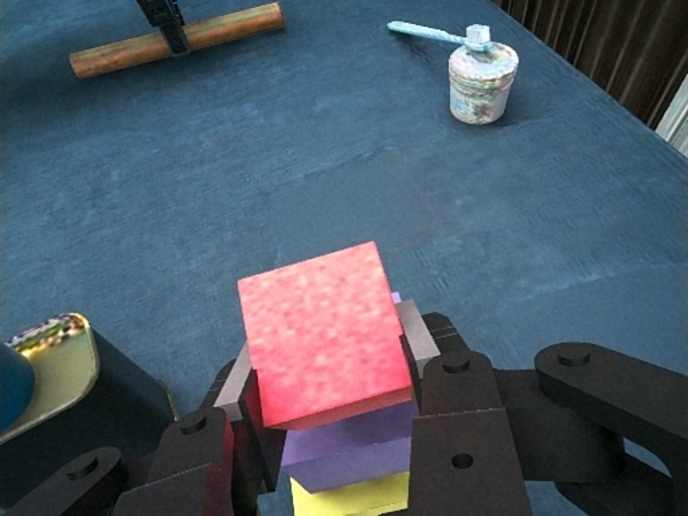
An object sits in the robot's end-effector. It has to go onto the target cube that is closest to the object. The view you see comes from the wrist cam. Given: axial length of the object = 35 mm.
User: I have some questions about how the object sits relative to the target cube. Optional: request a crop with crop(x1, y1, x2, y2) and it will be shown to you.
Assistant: crop(210, 146, 580, 516)
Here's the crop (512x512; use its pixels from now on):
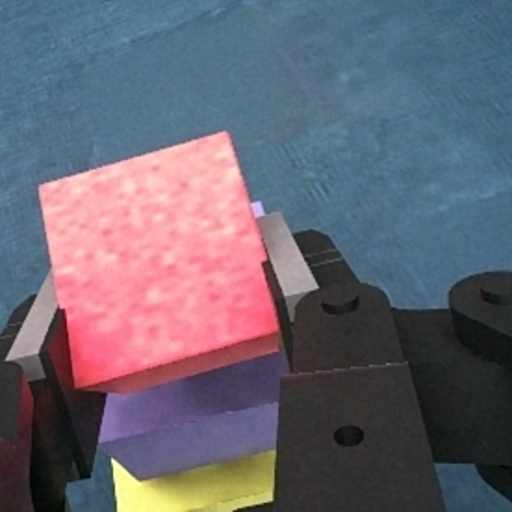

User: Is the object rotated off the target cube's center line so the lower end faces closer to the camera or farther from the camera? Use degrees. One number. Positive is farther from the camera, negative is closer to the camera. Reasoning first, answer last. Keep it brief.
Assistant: Lower end at (182, 289)
30 mm back along its center line: (159, 258)
If it were straight, that would be at (161, 219)
The difference has a component of 33.8 px closer to the camera
At about 4.99 px/mm, that's 33.8 / 4.99 = 6.8 mm
Its back end leans asin(6.8 / 30) = 13° that way, so its lower end points farther from the camera
Answer: 13

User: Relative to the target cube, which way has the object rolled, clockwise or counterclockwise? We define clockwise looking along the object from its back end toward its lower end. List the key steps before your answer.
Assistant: Across its lower end, its midline runs from (105, 311) to (261, 266)
Matched to the target cube, that would run from (104, 308) to (261, 269)
So it's rolled about 2° counterclockwise
Answer: counterclockwise

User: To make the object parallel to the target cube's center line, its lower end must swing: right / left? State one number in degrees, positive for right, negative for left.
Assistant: -4

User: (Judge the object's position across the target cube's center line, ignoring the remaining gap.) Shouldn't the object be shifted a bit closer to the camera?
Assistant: No

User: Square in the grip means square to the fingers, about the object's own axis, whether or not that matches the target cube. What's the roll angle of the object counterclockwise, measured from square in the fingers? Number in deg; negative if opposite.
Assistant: 3
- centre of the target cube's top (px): (186, 309)
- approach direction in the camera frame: [0.12, 0.58, 0.80]
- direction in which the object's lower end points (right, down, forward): [0.13, 0.37, 0.92]
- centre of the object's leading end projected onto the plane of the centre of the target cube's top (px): (191, 317)
